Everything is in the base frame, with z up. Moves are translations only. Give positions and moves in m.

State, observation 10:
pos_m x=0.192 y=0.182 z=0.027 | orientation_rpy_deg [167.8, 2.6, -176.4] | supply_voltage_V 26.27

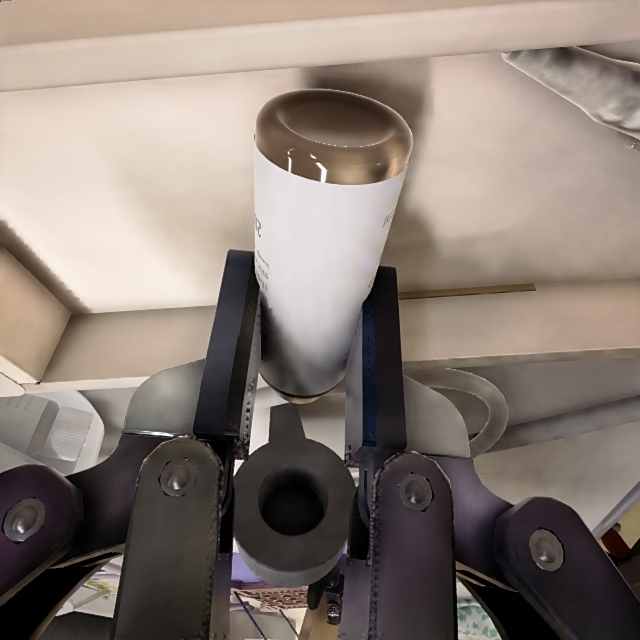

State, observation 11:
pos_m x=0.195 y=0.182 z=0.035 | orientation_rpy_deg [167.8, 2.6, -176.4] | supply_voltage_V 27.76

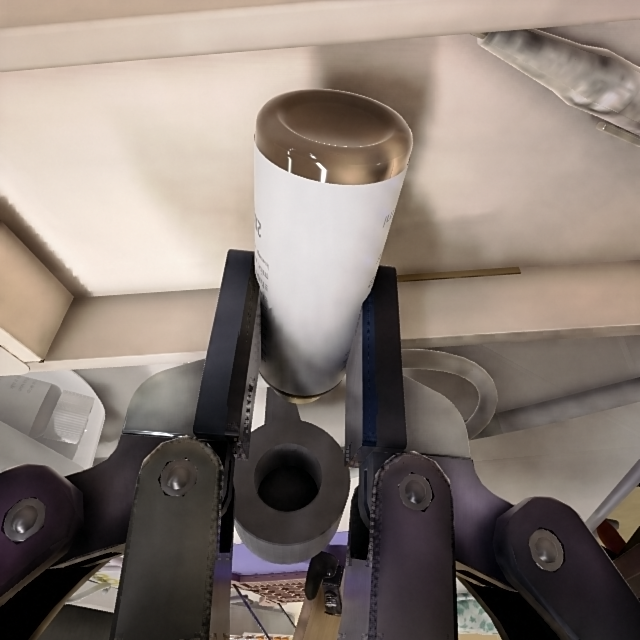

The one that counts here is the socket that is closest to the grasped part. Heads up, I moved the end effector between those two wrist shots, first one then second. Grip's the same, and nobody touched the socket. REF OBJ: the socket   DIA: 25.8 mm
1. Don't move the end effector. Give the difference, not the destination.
x=0.000 y=0.000 z=0.000
